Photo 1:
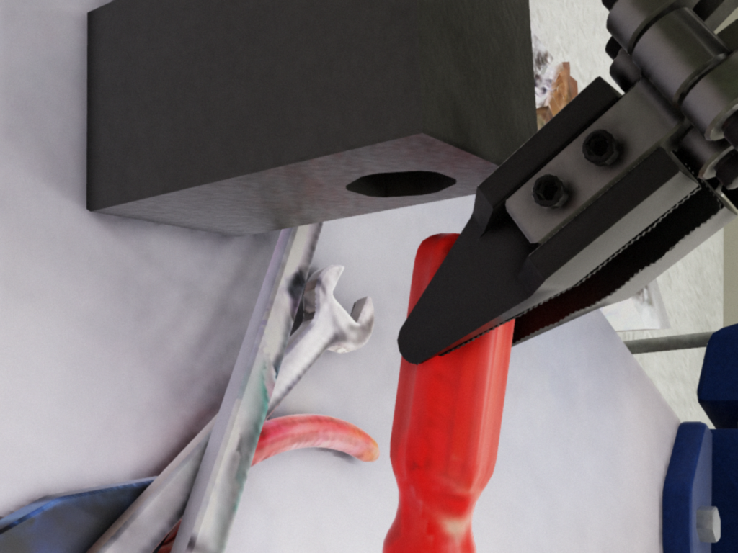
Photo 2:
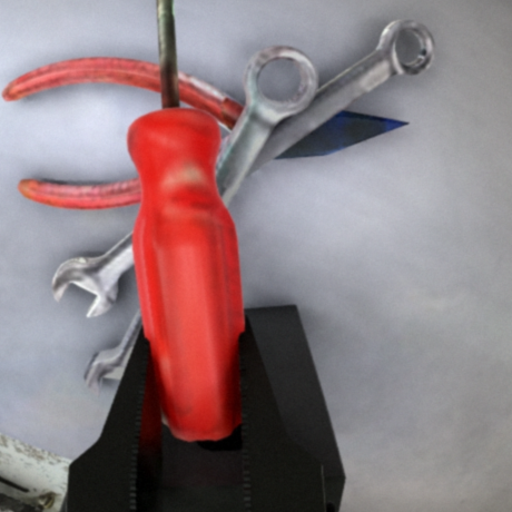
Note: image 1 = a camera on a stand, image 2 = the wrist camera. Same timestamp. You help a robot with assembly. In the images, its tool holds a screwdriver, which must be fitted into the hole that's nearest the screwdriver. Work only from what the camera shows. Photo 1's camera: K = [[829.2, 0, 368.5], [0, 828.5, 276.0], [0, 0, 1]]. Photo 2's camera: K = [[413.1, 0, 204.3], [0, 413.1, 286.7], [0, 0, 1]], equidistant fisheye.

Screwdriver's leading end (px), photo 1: (472,236)
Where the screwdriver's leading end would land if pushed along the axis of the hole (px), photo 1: (468,177)
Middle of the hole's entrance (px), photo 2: (227,421)
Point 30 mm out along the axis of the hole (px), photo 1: (407,332)
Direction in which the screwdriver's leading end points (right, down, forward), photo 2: [0.10, 0.97, 0.22]
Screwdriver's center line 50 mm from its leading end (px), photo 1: (435,488)
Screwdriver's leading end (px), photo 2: (205,426)
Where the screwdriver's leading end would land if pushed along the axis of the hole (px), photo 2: (210,459)

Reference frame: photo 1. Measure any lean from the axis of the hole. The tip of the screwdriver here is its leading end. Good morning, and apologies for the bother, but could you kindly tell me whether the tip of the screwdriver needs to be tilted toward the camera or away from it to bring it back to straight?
Away

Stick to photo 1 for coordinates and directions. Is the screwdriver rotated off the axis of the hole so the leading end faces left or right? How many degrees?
Right, 11 deg

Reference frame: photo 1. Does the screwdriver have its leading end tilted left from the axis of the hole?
No
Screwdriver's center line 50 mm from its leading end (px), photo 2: (181,203)
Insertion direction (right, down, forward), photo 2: [0.11, 0.90, 0.43]
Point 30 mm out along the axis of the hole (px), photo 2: (217,328)

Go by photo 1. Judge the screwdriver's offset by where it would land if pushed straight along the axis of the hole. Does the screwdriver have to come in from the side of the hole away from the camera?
No

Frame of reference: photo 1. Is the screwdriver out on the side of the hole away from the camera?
No
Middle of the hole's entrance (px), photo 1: (400,184)

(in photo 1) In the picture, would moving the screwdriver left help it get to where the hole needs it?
Yes

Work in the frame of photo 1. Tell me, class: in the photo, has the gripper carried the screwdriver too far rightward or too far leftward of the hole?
It has carried it too far rightward.

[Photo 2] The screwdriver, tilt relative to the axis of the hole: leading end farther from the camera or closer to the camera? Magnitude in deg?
Closer, 13 deg

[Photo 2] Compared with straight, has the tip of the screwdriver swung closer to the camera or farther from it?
closer

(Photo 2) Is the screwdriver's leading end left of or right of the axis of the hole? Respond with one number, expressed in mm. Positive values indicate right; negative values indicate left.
-5.6
